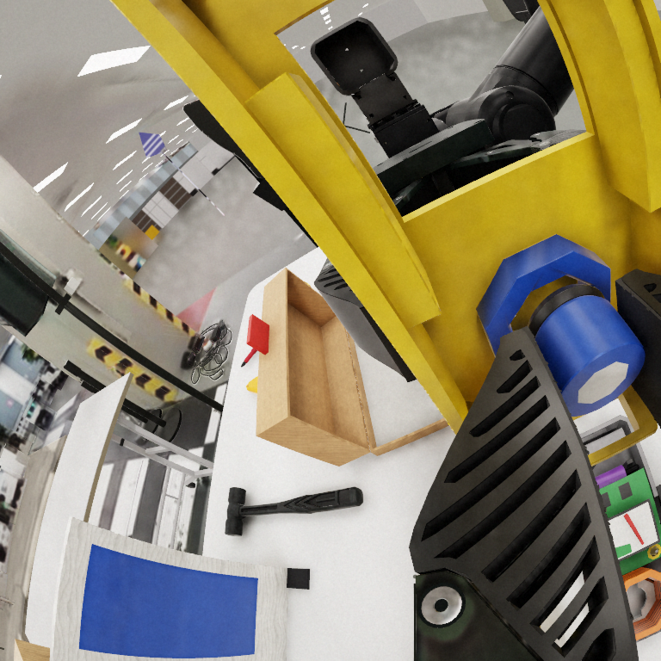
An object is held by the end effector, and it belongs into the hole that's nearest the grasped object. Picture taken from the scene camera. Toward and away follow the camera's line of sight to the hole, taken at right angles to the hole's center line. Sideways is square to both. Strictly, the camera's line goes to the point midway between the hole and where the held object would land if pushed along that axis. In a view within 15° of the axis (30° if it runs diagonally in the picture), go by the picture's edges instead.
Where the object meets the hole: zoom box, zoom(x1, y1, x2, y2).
zoom(430, 200, 660, 430)
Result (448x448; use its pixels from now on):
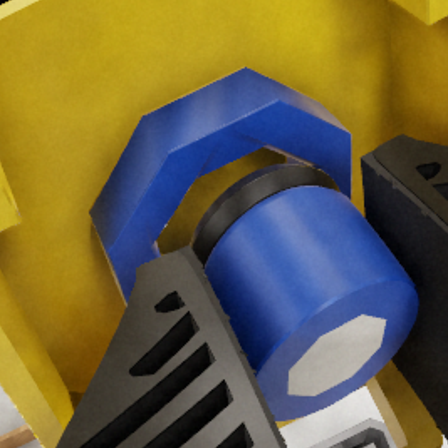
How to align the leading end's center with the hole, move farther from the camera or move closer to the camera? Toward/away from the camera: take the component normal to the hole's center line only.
farther
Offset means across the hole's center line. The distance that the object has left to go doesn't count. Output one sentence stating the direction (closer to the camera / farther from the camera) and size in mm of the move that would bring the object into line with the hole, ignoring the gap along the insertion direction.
Move it 4 mm farther from the camera.
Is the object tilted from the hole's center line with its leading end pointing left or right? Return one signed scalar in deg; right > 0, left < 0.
0
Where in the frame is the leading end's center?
[258, 230]
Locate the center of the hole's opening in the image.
[242, 234]
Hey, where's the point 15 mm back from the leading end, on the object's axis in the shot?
[318, 325]
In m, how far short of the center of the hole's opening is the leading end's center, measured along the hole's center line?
0.004 m
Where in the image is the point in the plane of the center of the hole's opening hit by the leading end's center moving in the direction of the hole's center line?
[241, 207]
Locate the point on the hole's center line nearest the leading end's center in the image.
[257, 257]
